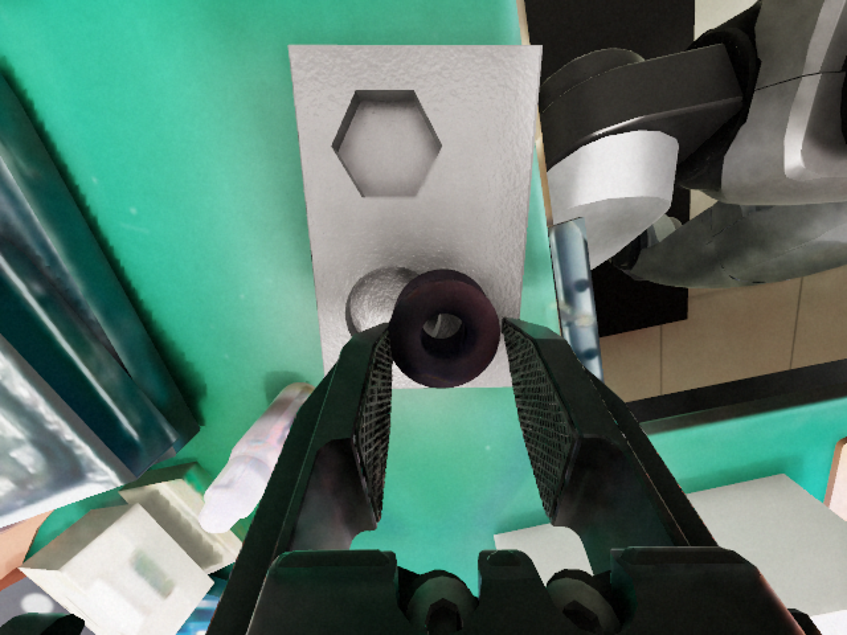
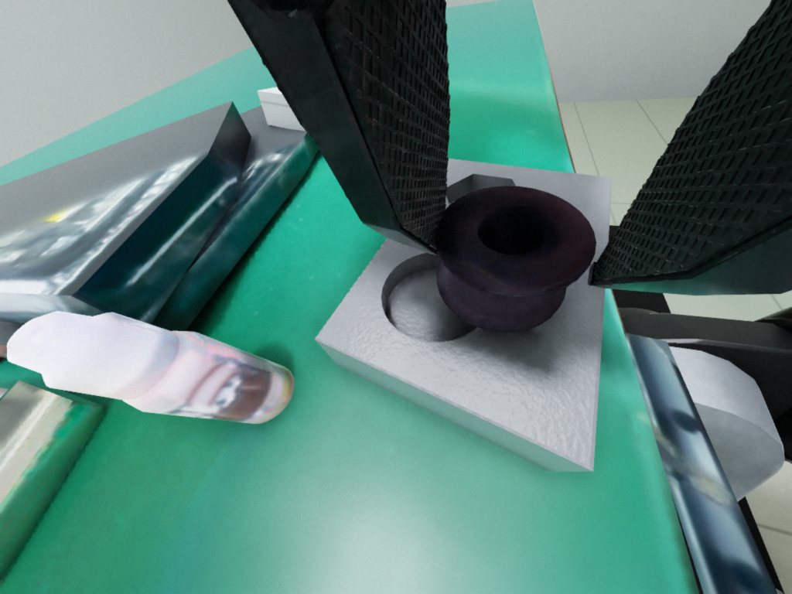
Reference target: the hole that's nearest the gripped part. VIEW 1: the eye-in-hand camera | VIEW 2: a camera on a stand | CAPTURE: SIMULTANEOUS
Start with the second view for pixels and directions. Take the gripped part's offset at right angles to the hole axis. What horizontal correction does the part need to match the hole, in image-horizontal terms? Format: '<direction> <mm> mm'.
left 17.4 mm
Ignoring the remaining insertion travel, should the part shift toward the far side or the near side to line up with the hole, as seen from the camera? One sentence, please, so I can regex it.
It should shift toward the far side.
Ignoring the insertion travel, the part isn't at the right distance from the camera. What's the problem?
It's too close to the camera.
